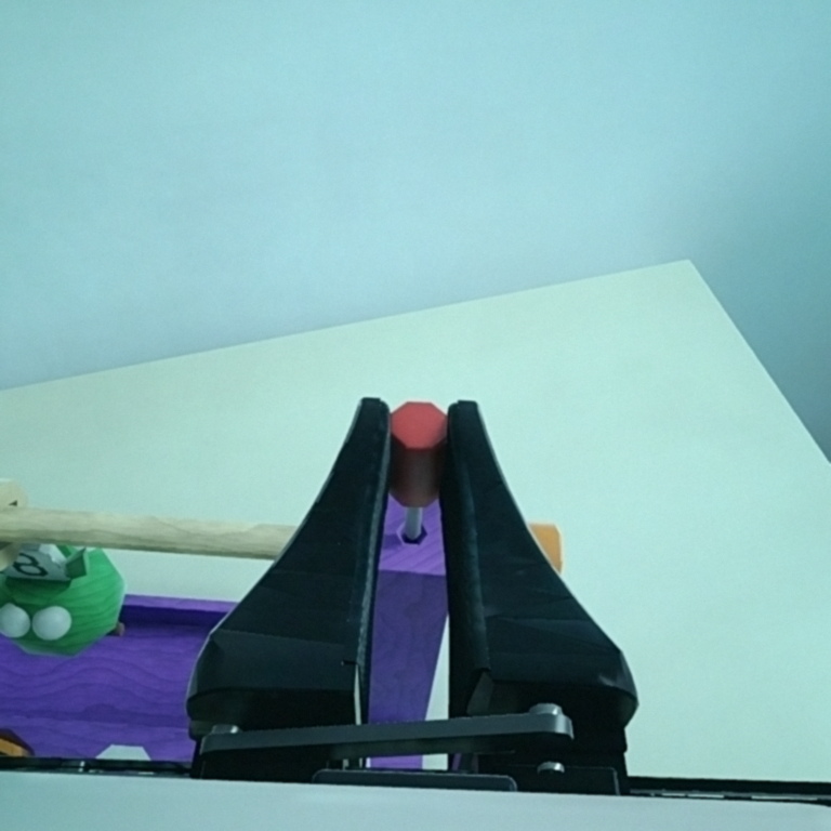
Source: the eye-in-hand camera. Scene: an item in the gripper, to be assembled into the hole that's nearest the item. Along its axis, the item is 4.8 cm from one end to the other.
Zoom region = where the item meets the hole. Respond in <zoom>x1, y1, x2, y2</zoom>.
<zoom>350, 460, 470, 580</zoom>
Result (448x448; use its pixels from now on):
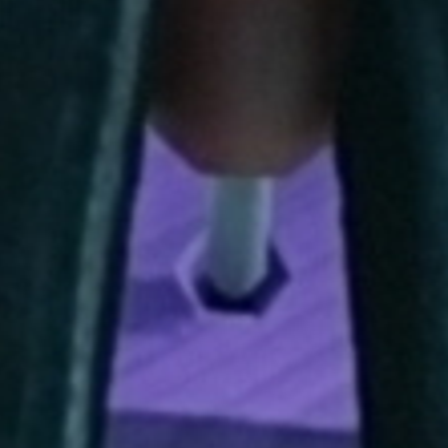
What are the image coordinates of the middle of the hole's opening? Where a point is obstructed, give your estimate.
(231, 272)
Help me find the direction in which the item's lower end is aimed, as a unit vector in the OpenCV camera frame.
[-0.03, 0.62, 0.79]
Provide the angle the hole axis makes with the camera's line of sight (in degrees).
26
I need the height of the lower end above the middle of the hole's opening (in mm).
2
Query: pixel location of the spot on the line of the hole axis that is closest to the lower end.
(232, 261)
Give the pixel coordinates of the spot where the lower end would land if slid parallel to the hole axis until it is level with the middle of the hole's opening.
(233, 295)
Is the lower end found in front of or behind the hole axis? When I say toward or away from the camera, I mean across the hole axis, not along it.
In front
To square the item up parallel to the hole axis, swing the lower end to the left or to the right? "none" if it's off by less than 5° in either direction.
none
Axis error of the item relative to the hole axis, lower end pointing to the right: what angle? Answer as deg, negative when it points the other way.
1
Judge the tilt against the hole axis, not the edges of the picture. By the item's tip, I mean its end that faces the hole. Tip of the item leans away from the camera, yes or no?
No
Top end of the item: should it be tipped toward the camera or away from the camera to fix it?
toward
